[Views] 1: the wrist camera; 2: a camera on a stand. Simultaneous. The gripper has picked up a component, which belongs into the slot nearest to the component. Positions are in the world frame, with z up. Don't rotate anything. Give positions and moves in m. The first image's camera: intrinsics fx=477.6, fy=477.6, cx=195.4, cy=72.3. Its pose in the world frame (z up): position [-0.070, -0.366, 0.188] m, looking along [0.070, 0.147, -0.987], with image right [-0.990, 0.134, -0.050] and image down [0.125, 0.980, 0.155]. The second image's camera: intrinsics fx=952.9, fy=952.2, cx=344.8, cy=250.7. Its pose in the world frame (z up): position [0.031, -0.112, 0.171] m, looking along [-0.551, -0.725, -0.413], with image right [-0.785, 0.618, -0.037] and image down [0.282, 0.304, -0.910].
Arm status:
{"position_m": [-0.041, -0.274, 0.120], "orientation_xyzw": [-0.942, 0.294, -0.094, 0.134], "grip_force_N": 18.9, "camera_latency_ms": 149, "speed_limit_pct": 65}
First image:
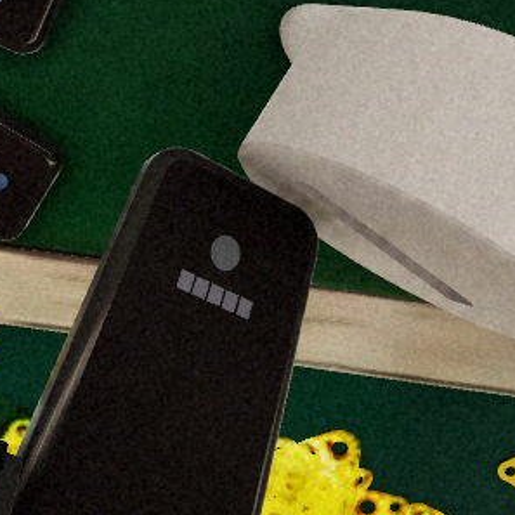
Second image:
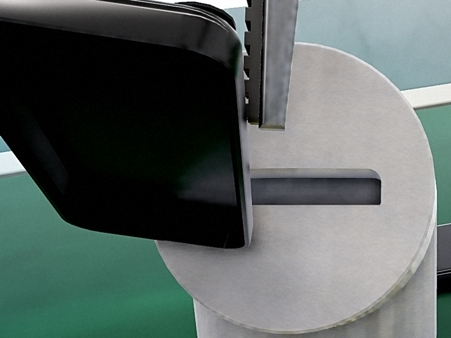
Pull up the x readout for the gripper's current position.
-0.041
